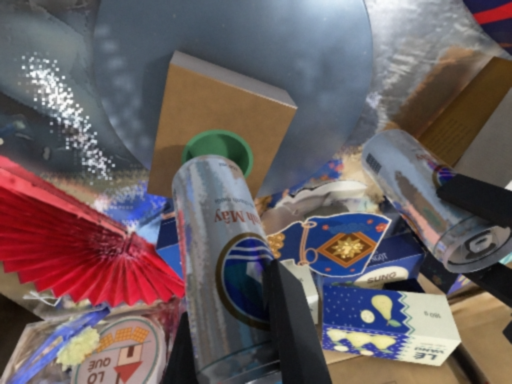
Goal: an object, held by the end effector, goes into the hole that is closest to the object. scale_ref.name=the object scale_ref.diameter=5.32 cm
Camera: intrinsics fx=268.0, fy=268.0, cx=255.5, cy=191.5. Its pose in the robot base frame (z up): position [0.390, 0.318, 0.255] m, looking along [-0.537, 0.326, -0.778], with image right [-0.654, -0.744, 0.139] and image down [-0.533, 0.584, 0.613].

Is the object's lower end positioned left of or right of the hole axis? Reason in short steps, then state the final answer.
Leading end at (207, 177), hole at (218, 162)
Gap along the axis ≈ 34.4 mm
Pushed straight in, it lands at (207, 154)
Its miss has a component of 10.7 px left
Scale that way ≈ 1.16 px/mm
Offset = 10.7 / 1.16 = 9.2 mm
Answer: left

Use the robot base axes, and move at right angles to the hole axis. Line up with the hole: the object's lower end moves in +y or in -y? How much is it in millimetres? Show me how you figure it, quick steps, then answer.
Move right ≈ 9.3 mm, along [-0.72, -0.70, 0.00]
Move away from the camera ≈ 7.9 mm, along [-0.70, 0.72, 0.00]
y: 9.3 × -0.7 + 7.9 × 0.72 = -0.8 mm
Answer: -y, 0.8 mm

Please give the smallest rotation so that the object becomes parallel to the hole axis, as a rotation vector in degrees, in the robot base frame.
[0, 14, 0]

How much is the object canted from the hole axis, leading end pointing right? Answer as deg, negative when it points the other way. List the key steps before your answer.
Leading end at (207, 177)
50 mm back along its center line: (220, 231)
If it were straight, that would be at (206, 223)
The difference has a component of 13.5 px right
At about 1.6 px/mm, that's 13.5 / 1.6 = 8.4 mm
Its back end leans asin(8.4 / 50) = 10° that way, so its leading end points left
Answer: -10

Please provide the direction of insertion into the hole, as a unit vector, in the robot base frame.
[0.00, 0.00, -1.00]

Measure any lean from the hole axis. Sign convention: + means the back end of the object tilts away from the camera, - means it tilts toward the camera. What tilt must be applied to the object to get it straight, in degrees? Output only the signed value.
-10

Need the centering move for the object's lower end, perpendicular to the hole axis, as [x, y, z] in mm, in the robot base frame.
[-12.1, -0.9, 0.0]

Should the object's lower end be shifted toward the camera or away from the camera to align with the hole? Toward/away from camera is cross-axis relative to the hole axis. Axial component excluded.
away

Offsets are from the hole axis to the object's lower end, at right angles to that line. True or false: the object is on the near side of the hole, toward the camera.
True

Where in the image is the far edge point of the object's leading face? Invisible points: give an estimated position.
(207, 197)

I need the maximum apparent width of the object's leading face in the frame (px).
62 px

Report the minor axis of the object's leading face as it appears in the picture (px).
43 px

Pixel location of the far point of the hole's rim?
(218, 187)

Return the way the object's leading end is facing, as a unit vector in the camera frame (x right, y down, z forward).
[-0.29, -0.73, 0.62]
